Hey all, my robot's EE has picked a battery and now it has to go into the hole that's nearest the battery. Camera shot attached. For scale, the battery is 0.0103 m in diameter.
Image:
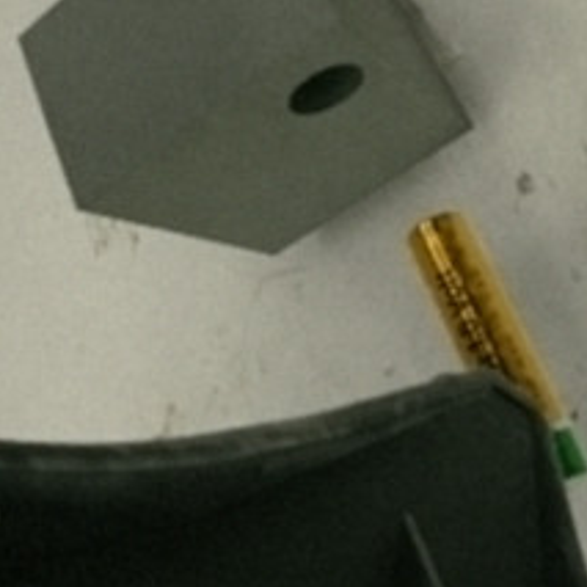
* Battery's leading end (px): (435, 230)
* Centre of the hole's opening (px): (326, 90)
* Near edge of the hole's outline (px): (316, 72)
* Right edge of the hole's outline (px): (363, 70)
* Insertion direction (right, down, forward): [-0.43, -0.87, 0.22]
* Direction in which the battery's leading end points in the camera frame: [-0.37, -0.85, 0.38]
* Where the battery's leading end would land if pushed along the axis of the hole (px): (357, 84)
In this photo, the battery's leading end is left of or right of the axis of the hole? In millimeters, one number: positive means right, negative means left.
5
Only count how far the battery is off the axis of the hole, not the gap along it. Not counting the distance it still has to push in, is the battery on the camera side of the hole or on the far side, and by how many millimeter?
On the far side, 3 mm.
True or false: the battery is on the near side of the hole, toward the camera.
False
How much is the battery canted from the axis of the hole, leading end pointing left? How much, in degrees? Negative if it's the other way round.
-2
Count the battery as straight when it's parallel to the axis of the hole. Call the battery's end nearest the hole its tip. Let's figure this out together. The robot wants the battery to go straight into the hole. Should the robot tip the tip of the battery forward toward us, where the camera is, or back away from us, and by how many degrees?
Forward toward us, 10 degrees.
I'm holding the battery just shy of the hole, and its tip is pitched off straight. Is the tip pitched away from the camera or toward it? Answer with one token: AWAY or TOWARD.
AWAY
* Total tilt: 10 degrees
